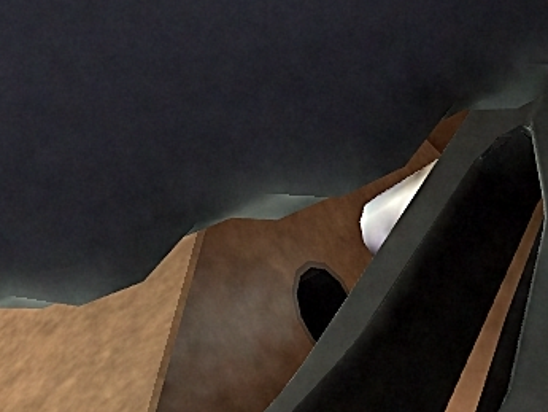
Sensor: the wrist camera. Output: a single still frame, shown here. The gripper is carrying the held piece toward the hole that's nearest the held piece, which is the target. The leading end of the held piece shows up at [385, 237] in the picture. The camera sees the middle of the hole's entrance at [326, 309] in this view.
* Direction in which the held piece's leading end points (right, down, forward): [-0.64, 0.48, 0.61]
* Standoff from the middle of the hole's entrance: 6 mm
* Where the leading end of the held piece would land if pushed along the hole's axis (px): [340, 259]
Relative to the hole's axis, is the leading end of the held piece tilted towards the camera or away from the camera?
Away
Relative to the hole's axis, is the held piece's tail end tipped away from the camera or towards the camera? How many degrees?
Towards, 14°
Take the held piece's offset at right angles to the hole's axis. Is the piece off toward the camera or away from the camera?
away from the camera
